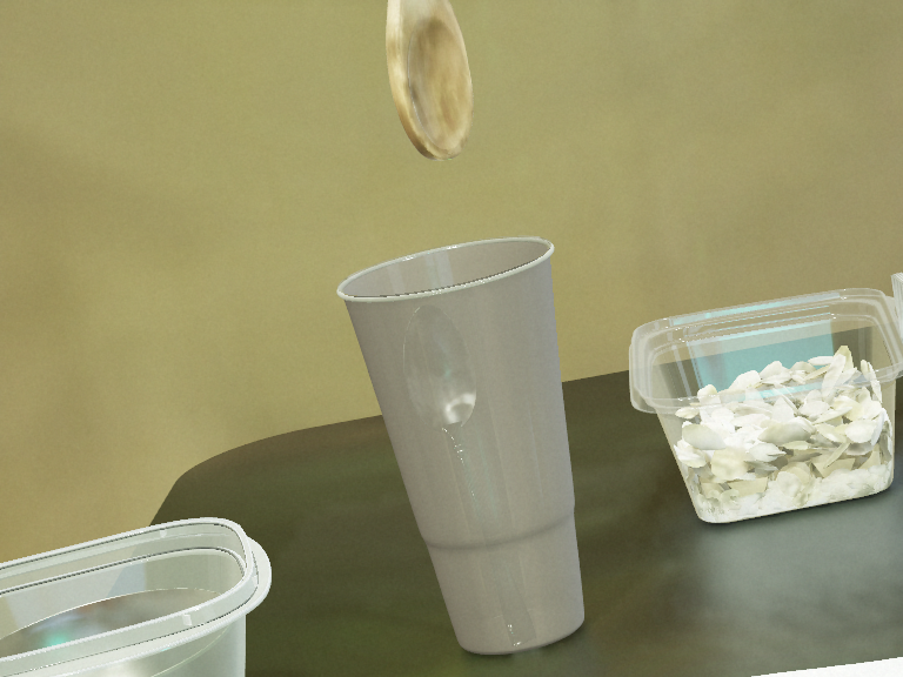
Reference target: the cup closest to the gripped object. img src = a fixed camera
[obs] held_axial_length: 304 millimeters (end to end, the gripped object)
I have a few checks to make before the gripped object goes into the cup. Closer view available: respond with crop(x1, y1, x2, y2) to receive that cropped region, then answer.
crop(180, 0, 640, 460)
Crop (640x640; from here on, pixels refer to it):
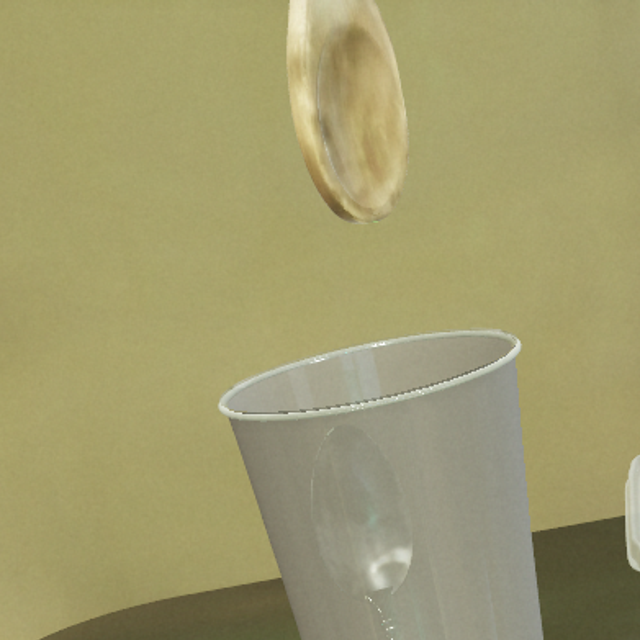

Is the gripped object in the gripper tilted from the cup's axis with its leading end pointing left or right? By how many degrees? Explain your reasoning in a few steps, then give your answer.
Leading end at x=369, y=222
50 mm back along its center line: x=346, y=64
If it were straight, that would be at x=337, y=66
The difference has a component of 9.7 px right
At about 3.22 px/mm, that's 9.7 / 3.22 = 3.0 mm
Its top leans asin(3.0 / 50) = 3° that way, so its leading end points left
Final answer: 3° left

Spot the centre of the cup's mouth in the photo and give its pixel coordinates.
x=368, y=370

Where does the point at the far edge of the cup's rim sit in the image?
x=363, y=343

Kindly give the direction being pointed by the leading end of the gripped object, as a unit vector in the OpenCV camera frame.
[0.14, 0.97, 0.19]

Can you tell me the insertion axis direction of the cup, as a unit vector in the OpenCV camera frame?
[0.20, 0.96, 0.21]

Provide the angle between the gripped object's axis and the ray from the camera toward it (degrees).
82

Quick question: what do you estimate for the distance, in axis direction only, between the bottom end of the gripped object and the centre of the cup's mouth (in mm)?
47.1

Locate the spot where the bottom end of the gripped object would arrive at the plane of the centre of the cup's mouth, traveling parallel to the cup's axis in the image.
x=400, y=366

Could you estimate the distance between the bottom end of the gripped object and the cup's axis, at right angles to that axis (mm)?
11.4
